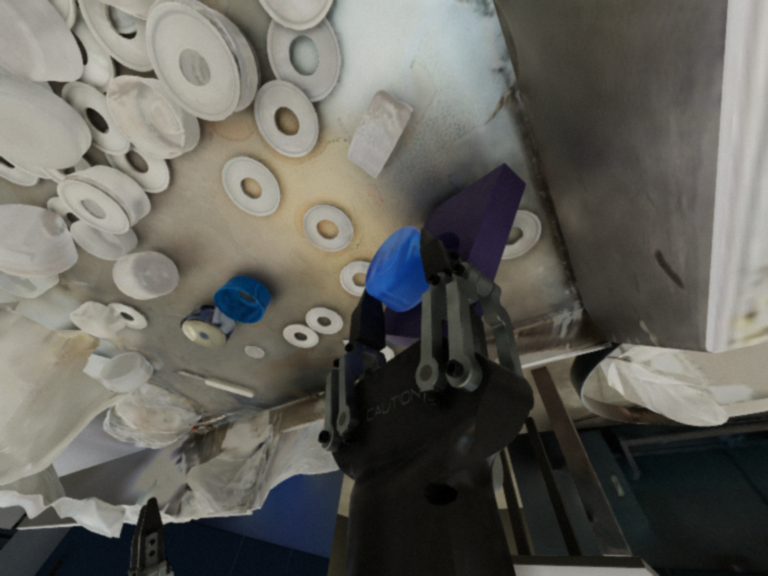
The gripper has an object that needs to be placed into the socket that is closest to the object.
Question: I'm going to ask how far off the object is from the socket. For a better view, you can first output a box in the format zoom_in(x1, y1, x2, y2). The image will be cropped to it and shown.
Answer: zoom_in(310, 190, 510, 390)
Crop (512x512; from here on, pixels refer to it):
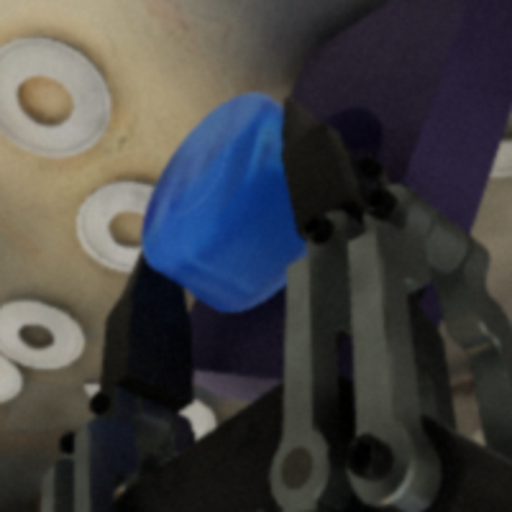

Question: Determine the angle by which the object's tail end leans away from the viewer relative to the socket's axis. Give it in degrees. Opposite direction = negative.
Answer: -8

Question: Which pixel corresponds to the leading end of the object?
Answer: [265, 220]

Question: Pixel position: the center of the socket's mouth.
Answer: [303, 195]

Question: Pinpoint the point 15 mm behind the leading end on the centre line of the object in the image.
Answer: [226, 194]

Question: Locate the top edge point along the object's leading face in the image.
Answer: [325, 135]

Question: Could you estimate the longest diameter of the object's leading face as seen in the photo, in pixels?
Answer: 205

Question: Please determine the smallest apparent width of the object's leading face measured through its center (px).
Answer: 103

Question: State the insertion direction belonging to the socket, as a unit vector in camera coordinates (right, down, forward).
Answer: [0.81, 0.50, 0.31]

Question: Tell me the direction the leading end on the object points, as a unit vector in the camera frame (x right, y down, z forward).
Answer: [0.77, 0.47, 0.44]

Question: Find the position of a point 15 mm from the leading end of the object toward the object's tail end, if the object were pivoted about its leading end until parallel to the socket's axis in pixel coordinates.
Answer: [223, 193]

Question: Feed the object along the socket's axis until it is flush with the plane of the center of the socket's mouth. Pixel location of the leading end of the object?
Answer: [279, 230]
